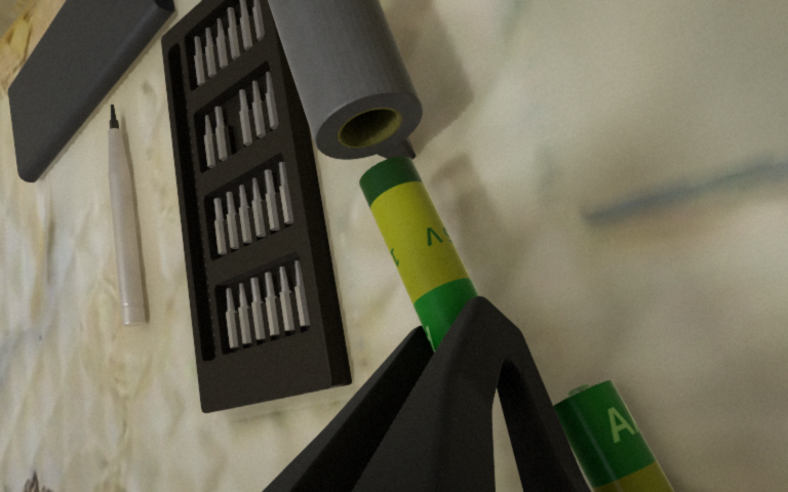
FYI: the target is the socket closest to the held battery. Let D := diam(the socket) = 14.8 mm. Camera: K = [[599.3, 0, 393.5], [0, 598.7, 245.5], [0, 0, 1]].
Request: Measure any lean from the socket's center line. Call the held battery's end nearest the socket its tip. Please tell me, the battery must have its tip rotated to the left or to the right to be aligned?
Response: To the right.
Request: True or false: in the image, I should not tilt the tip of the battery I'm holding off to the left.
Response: True
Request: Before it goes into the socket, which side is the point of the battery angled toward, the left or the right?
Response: It's angled toward the left.
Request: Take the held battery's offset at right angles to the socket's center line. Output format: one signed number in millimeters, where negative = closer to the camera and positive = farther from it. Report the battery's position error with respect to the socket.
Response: 2
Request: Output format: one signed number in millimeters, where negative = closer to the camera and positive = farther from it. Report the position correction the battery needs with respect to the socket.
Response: -2
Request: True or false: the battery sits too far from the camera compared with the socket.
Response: True
